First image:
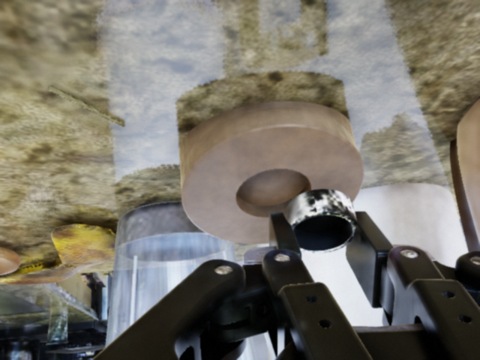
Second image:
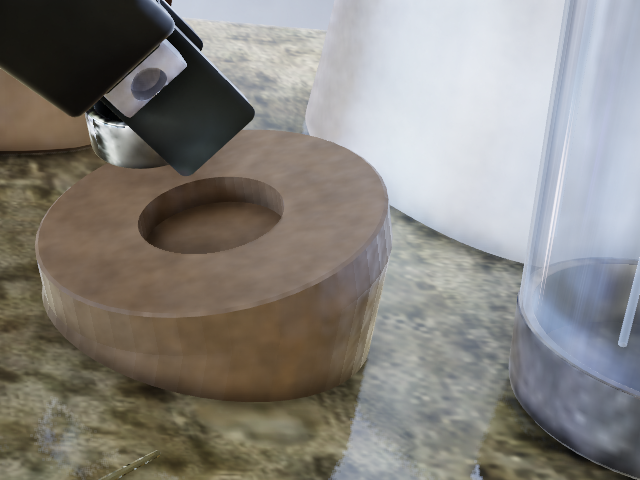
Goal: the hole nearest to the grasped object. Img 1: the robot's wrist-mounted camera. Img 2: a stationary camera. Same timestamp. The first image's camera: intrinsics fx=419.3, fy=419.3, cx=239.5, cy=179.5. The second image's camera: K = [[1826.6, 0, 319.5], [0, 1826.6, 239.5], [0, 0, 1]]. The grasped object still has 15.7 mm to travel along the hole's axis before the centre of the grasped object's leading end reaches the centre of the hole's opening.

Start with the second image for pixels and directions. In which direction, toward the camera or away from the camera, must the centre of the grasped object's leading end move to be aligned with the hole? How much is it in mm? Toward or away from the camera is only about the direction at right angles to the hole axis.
13.1 mm toward
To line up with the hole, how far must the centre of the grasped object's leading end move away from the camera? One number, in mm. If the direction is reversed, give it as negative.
-13.1
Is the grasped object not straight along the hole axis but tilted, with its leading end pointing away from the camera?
Yes
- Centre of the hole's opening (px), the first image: x=273, y=194
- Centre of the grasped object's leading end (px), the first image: x=317, y=211
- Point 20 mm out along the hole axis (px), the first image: x=281, y=232
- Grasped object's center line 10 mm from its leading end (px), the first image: x=321, y=231
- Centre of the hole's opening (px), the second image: x=211, y=214
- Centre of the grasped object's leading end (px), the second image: x=153, y=133
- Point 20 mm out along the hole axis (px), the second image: x=197, y=136
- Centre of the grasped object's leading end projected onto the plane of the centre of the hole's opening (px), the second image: x=164, y=193
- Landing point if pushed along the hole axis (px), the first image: x=309, y=182
